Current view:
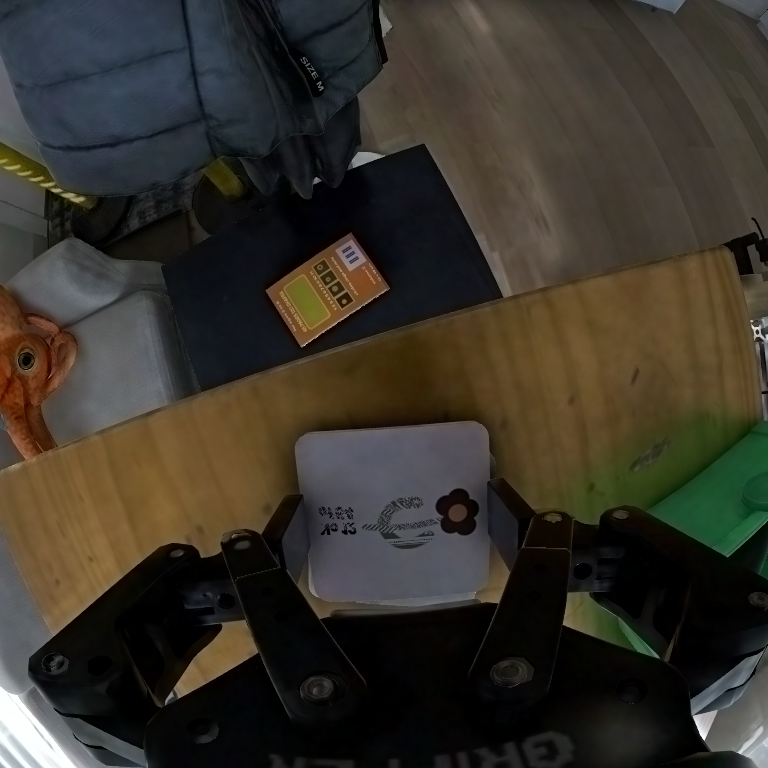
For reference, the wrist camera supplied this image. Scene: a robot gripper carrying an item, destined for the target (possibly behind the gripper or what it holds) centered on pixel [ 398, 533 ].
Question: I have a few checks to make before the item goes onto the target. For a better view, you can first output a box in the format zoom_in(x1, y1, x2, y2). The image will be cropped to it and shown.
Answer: zoom_in(270, 330, 650, 710)
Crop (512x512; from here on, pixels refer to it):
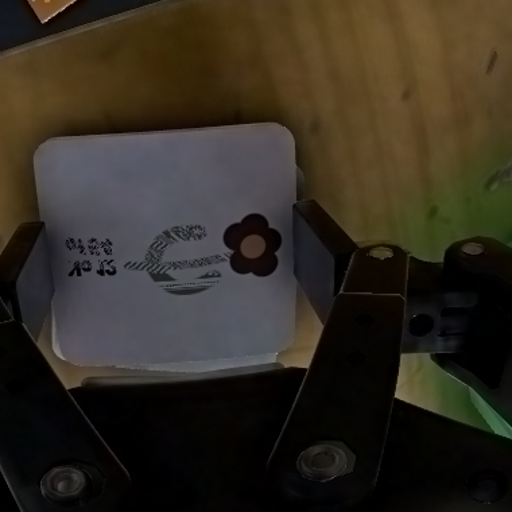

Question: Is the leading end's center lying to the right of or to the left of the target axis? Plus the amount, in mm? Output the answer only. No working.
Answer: 0 mm

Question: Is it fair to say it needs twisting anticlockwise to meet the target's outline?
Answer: No

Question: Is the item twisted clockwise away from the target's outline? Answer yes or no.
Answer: No

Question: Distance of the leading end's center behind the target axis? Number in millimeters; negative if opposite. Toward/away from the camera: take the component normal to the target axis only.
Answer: -8

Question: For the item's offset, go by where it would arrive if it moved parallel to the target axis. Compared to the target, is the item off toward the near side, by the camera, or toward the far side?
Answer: Toward the near side, 8 mm.

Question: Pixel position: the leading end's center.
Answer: (171, 253)

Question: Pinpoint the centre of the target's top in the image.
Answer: (173, 274)

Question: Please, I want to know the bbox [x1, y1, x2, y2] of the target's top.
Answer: [49, 143, 311, 375]

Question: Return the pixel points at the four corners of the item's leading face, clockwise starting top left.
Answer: (34, 138), (290, 120), (291, 343), (64, 358)

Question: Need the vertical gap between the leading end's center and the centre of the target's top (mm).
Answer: 2

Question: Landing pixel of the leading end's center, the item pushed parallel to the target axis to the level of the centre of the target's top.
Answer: (171, 250)
